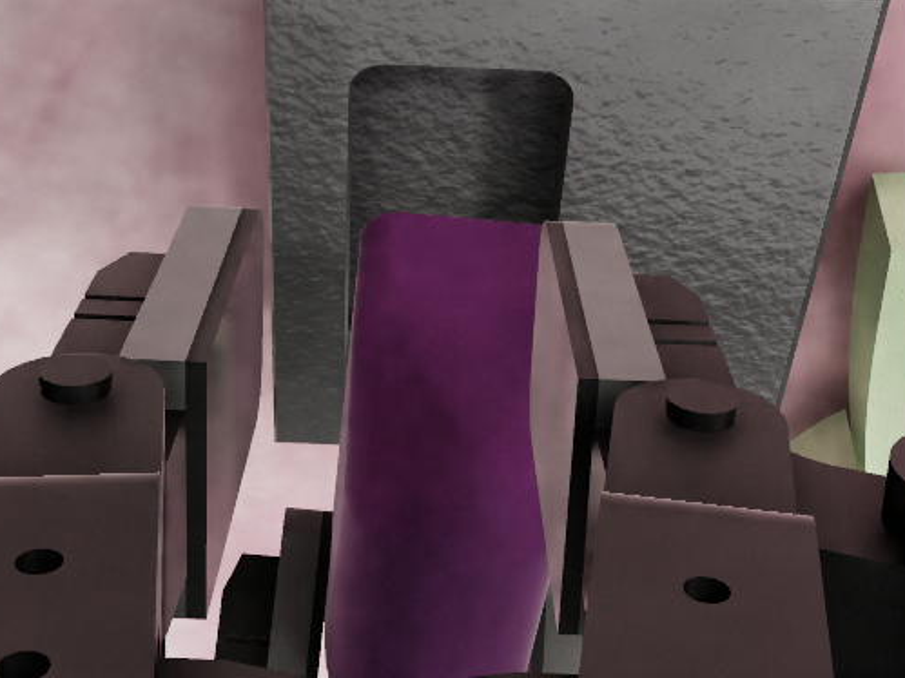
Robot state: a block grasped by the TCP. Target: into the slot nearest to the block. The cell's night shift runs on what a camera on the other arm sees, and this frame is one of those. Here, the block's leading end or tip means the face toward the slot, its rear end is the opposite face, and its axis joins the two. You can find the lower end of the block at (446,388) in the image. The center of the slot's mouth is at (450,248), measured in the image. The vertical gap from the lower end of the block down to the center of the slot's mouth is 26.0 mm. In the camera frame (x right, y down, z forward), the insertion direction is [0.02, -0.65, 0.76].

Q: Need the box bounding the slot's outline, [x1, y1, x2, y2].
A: [343, 61, 577, 404]

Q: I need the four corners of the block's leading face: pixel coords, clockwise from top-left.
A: (363,204), (583,225), (515,541), (331,525)

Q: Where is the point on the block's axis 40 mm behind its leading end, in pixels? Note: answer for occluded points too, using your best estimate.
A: (438,641)

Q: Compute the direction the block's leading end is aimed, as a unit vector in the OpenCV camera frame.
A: [0.03, -0.64, 0.77]

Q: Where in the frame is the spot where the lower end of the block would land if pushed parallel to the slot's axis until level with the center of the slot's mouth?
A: (448,257)

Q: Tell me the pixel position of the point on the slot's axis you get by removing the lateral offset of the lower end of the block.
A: (448,379)

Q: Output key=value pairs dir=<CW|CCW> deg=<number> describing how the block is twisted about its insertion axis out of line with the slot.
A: dir=CW deg=3

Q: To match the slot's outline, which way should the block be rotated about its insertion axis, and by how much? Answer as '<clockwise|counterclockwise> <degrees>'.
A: counterclockwise 3

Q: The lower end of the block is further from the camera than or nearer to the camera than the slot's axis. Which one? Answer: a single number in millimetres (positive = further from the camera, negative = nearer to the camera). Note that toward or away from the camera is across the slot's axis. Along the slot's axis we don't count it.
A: 1.8
